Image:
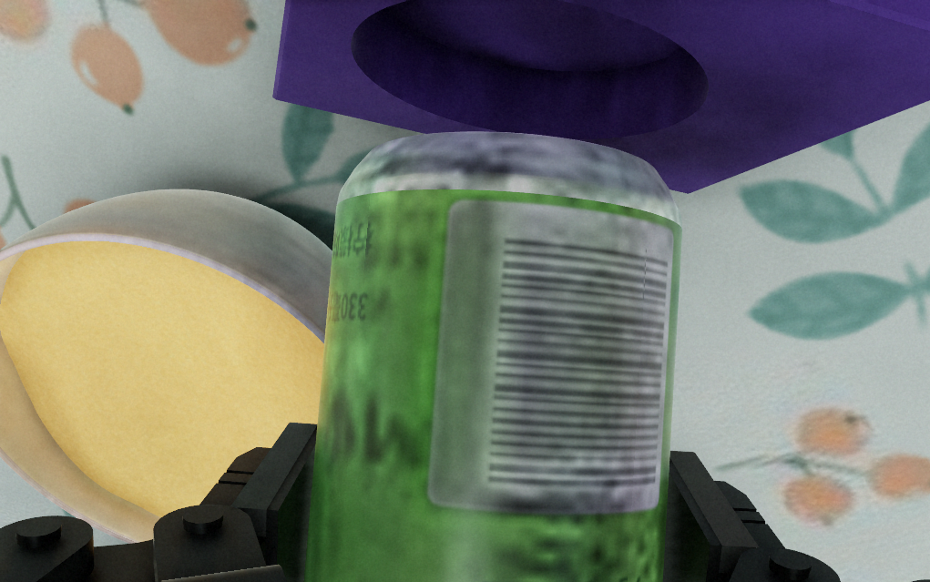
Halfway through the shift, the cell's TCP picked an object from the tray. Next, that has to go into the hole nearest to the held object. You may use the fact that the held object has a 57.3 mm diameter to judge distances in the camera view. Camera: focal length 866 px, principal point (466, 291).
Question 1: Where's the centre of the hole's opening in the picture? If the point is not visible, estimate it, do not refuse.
(526, 79)
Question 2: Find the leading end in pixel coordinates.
(511, 169)
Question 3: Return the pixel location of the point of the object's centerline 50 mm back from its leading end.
(490, 467)
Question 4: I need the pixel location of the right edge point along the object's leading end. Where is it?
(660, 179)
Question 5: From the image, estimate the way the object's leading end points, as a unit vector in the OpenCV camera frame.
[0.07, -0.99, 0.08]
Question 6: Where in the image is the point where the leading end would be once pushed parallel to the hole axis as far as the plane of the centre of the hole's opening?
(523, 85)
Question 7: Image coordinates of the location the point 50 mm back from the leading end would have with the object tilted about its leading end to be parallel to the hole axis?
(467, 466)
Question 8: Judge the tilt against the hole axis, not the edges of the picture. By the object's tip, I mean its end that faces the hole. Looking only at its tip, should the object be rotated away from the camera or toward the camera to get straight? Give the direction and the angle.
Away from the camera, 3°
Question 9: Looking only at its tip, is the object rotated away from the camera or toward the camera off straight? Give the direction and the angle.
Toward the camera, 3°
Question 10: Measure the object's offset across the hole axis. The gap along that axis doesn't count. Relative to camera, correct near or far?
Near
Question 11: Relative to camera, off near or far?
Far
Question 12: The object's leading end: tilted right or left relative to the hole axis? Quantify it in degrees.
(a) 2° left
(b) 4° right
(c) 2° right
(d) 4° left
d
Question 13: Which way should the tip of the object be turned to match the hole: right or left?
Right
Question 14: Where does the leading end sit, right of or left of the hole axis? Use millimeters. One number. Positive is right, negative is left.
-0.3
